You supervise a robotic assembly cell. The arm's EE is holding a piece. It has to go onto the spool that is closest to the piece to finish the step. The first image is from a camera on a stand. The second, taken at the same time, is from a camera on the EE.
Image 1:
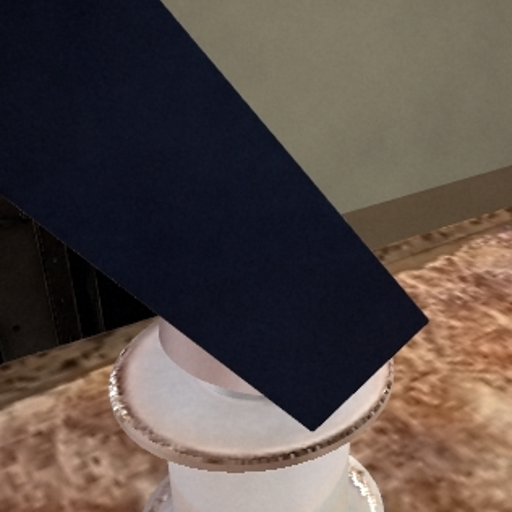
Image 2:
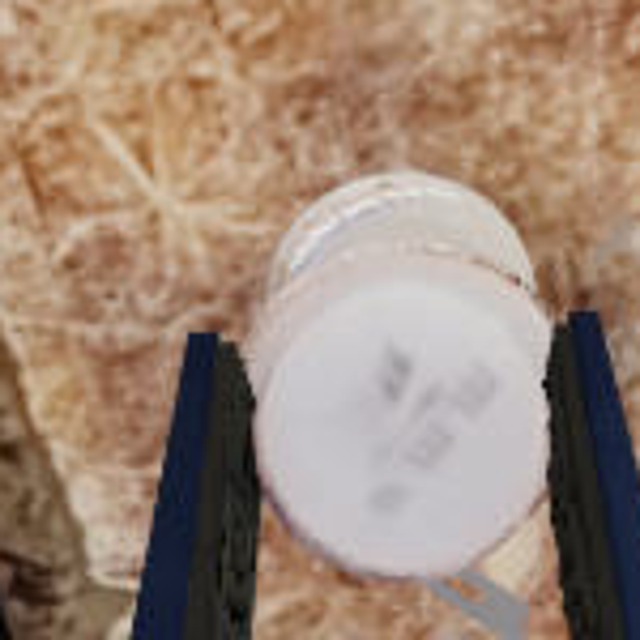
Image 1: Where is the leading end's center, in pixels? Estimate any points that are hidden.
(267, 336)

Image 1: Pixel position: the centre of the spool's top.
(256, 363)

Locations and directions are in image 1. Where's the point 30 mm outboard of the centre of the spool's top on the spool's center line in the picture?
(249, 221)

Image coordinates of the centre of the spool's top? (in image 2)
(407, 412)

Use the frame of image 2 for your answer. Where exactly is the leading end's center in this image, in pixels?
(402, 413)

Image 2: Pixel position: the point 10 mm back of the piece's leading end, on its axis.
(401, 438)

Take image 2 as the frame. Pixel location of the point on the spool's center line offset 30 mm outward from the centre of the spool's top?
(414, 541)

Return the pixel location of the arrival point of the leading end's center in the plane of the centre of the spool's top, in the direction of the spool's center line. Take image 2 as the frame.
(402, 396)

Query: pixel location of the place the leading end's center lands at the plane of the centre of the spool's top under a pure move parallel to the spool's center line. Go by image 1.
(268, 357)

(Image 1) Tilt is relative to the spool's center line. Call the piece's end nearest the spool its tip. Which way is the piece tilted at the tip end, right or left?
Left

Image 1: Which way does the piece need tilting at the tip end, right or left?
Right

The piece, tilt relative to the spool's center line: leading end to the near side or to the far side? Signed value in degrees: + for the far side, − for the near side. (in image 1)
-4.5

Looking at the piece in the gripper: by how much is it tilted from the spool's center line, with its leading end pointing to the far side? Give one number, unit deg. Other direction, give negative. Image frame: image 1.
-4.5

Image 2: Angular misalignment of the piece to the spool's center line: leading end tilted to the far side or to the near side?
far side

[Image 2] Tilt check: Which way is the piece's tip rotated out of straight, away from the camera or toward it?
The tip is rotated 10.3° away from the camera.
